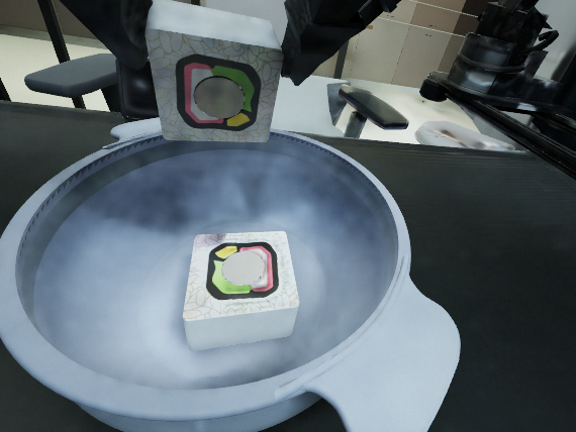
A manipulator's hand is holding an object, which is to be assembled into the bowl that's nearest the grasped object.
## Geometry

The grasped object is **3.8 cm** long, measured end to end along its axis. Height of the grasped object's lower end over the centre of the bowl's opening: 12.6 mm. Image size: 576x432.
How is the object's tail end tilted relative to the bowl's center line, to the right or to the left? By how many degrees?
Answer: Right, 3 degrees
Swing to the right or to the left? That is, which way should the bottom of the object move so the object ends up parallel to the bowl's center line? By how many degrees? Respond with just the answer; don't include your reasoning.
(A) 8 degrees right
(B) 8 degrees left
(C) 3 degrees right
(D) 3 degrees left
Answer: C
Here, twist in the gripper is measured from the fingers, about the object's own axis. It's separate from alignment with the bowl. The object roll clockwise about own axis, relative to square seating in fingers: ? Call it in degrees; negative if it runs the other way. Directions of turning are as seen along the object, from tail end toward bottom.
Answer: -8
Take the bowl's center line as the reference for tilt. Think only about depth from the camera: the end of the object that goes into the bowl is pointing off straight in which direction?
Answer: Away from the camera
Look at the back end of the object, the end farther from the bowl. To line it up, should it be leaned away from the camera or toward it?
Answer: Away
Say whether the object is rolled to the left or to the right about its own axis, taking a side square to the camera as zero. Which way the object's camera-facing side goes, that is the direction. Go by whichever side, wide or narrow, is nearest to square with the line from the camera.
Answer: Right
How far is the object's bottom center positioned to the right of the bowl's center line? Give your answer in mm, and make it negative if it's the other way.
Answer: -8.6
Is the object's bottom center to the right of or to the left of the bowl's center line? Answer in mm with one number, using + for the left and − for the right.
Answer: 8.6
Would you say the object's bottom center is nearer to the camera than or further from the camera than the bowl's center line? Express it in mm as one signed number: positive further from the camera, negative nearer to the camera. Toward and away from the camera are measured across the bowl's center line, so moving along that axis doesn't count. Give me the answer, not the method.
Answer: 33.2
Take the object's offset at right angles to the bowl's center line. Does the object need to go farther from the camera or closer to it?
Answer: Closer to the camera, by 33.2 mm.
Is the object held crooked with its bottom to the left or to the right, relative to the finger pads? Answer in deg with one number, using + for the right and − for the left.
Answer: -1
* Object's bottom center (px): (217, 123)
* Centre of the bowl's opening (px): (242, 199)
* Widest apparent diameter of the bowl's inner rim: 383 px
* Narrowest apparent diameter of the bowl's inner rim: 258 px
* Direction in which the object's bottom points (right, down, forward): [-0.29, 0.63, 0.72]
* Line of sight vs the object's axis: 52 degrees
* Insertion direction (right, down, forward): [-0.19, 0.80, 0.58]
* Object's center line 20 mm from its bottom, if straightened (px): (215, 71)
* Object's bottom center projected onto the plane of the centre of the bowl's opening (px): (218, 151)
